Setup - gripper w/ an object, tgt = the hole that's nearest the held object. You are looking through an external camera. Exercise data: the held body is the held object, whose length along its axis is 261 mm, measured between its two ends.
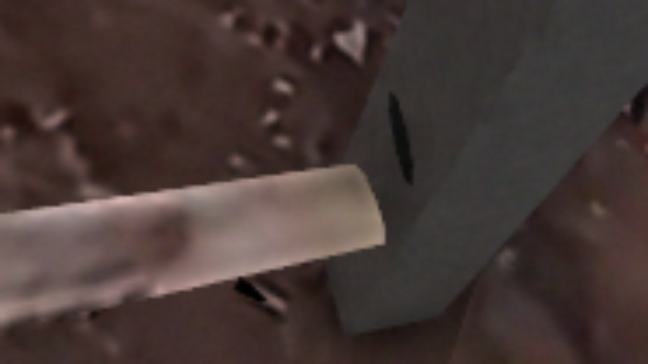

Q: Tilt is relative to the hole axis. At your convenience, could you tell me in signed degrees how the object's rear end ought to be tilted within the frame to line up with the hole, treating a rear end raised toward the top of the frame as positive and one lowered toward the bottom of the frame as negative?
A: +1.8°
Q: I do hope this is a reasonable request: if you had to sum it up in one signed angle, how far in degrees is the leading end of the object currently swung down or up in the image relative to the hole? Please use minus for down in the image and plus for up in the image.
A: +1.8°
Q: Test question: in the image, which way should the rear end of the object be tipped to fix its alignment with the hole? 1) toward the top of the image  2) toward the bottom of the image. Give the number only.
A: 1
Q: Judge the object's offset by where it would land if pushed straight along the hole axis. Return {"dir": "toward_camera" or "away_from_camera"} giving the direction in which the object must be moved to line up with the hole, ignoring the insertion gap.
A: {"dir": "away_from_camera"}
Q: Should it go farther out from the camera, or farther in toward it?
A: Farther out from the camera, 5.5 mm.
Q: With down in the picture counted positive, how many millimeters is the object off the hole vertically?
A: 9.9 mm
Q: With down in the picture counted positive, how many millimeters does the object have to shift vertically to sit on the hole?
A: -9.9 mm
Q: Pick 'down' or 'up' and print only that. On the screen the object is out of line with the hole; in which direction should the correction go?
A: up
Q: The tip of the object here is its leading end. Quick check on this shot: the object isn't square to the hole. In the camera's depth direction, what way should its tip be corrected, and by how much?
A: Toward the camera, 17.4°
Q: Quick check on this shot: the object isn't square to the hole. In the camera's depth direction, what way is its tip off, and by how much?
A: Away from the camera, 17.4°
